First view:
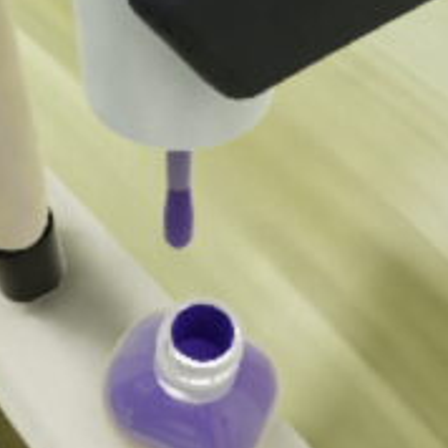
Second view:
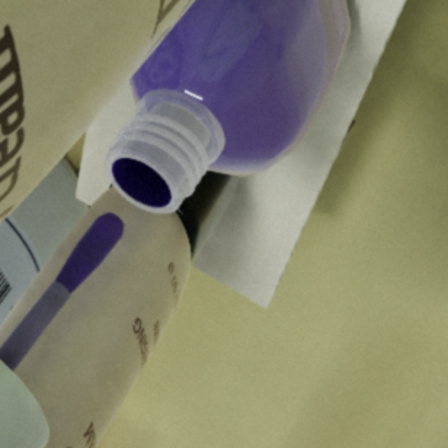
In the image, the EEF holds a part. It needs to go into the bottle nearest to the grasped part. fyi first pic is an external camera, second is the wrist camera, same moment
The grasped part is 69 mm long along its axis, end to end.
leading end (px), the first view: (178, 239)
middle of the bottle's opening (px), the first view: (202, 331)
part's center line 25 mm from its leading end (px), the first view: (178, 102)
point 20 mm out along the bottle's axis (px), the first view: (216, 258)
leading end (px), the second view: (114, 220)
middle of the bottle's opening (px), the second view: (140, 183)
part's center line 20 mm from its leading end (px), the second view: (25, 335)
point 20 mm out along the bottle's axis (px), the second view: (69, 287)
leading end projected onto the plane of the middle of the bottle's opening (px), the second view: (159, 155)
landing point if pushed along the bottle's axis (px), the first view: (174, 287)

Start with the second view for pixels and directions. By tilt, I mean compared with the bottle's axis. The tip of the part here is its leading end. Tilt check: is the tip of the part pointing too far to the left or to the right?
right

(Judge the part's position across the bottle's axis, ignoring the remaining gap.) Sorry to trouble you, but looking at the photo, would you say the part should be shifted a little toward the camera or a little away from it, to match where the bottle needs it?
away

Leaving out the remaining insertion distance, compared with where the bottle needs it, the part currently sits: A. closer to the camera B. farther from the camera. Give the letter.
A

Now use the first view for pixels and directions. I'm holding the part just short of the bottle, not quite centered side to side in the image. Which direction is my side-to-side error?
Leftward.

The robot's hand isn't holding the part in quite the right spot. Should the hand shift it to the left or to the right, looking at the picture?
It should shift it to the right.
